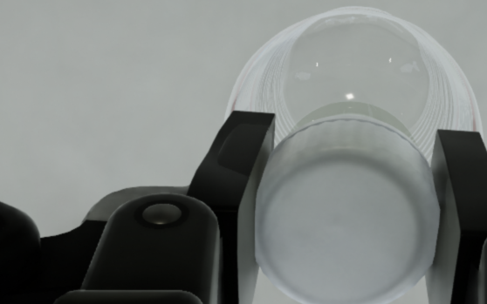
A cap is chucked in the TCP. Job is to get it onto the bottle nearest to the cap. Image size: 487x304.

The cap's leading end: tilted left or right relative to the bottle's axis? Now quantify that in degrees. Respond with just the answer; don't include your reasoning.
0 deg
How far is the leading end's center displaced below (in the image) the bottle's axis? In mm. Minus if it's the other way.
-3
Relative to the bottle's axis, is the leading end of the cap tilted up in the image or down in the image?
Up
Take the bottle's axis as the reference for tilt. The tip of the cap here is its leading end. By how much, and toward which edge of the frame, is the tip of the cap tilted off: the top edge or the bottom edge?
5° toward the top edge
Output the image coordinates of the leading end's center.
(346, 198)
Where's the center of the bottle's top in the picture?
(349, 174)
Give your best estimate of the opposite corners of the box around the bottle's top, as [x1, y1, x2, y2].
[276, 101, 422, 244]
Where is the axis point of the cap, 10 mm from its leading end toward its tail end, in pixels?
(345, 221)
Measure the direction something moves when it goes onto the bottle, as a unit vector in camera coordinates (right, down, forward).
[0.06, -0.27, 0.96]
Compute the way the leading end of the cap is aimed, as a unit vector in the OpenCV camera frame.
[0.05, -0.36, 0.93]
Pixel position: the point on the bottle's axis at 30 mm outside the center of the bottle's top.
(346, 216)
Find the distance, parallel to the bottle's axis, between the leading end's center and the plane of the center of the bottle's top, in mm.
Hard to tell from nearly end-on: probably 17 to 33 mm. A side view would settle it.
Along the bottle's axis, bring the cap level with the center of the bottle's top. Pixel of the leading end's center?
(349, 159)
